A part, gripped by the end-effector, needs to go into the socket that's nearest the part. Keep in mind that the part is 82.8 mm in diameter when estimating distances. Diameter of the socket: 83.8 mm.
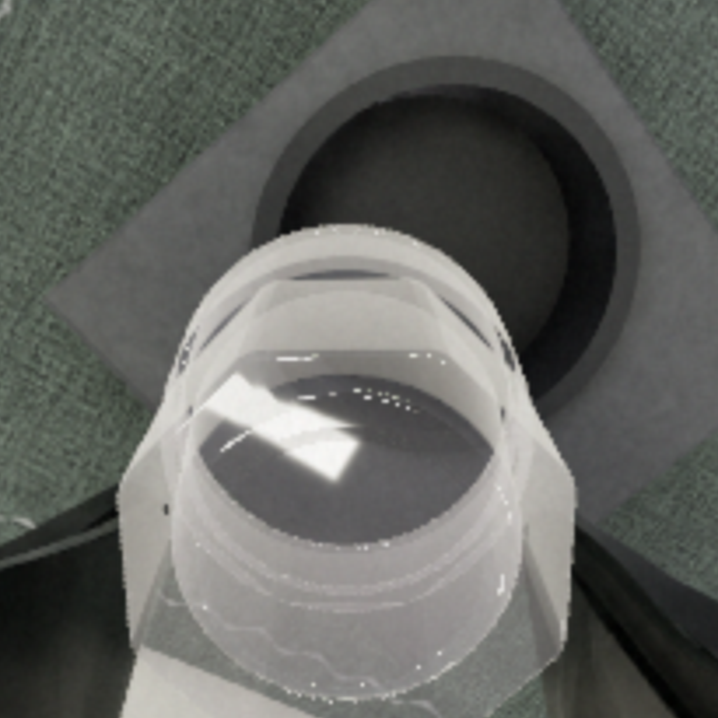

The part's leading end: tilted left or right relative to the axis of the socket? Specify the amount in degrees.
right, 5 deg
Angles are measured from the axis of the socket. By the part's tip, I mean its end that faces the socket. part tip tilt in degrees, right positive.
5
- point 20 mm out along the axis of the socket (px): [467, 278]
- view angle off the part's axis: 16 deg
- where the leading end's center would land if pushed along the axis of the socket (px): [344, 391]
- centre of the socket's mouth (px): [447, 267]
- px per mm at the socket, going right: 4.1
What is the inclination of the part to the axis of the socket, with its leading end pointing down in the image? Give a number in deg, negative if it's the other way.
1
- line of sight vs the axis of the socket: 14 deg
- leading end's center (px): [345, 396]
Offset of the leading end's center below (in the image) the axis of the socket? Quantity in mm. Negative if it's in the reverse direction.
30.8
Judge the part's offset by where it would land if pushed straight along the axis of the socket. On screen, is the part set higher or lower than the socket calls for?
lower
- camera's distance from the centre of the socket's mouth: 20.1 cm
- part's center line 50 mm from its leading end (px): [345, 469]
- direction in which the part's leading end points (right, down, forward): [0.02, -0.26, 0.97]
